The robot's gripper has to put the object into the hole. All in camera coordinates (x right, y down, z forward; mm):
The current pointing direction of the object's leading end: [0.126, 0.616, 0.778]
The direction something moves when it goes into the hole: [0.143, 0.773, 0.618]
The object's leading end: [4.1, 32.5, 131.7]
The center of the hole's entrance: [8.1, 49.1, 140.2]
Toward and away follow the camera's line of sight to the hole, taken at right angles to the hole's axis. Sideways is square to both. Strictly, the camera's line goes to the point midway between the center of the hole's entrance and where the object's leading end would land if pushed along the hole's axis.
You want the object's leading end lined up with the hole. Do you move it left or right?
right
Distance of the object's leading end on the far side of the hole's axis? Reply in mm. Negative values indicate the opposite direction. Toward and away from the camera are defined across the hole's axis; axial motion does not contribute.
4
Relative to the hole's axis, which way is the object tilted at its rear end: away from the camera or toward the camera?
toward
